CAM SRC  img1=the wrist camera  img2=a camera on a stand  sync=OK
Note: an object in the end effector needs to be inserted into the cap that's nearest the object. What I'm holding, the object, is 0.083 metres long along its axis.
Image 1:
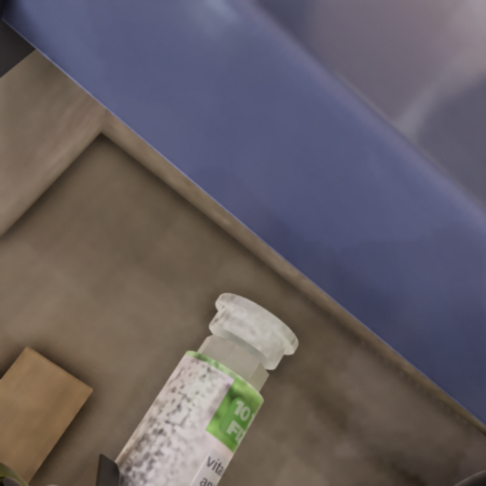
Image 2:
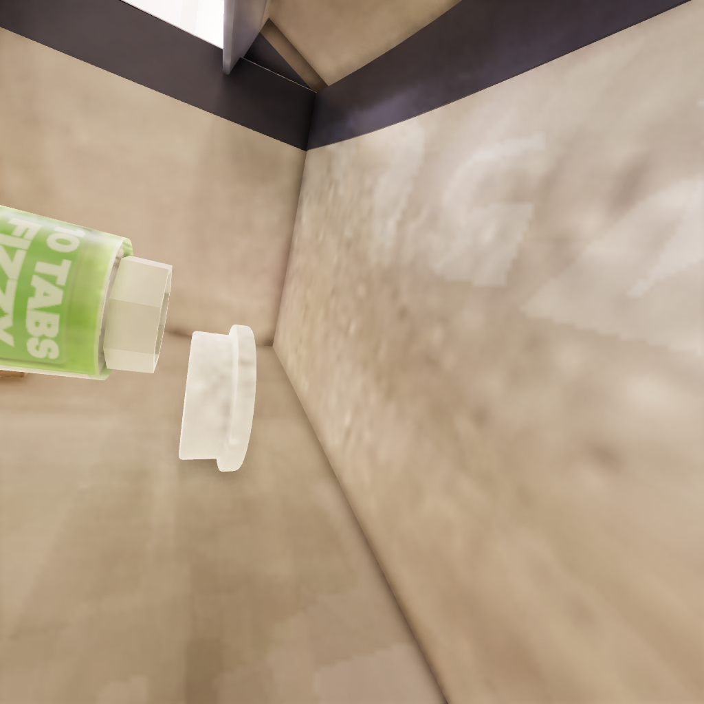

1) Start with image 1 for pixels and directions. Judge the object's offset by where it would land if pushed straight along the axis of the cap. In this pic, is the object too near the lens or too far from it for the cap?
Too near
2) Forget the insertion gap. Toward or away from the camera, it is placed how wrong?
Too much toward the camera
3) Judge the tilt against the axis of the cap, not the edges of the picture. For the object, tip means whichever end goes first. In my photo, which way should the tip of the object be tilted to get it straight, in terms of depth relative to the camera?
Toward the camera
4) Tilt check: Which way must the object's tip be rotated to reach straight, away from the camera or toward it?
The tip must be rotated 3.1° toward the camera.
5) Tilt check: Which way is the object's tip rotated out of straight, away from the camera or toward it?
The tip is rotated 3.1° away from the camera.
